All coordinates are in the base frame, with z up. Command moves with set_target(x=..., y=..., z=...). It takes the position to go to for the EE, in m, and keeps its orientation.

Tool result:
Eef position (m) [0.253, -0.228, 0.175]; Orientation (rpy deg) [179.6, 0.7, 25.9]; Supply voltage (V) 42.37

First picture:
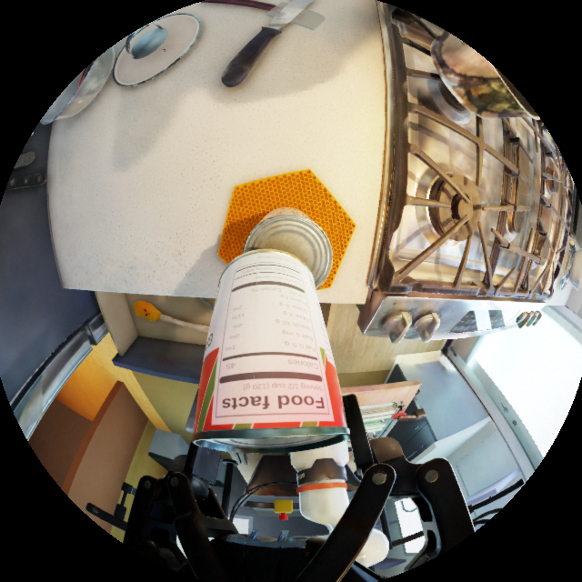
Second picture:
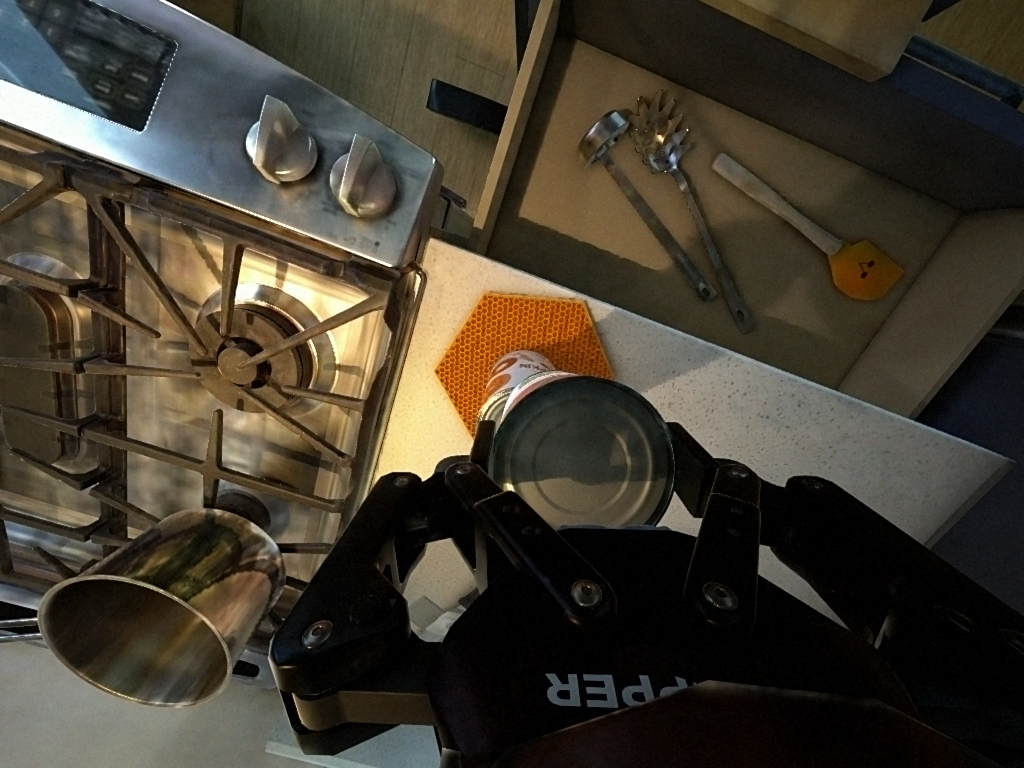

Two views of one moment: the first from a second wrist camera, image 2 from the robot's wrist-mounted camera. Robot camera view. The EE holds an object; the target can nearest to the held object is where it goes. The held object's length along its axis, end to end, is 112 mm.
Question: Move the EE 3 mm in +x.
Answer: set_target(x=0.256, y=-0.228, z=0.175)
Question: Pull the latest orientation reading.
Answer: [179.6, 0.7, 25.9]
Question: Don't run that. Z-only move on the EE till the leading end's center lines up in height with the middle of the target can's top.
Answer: set_target(x=0.253, y=-0.228, z=0.162)
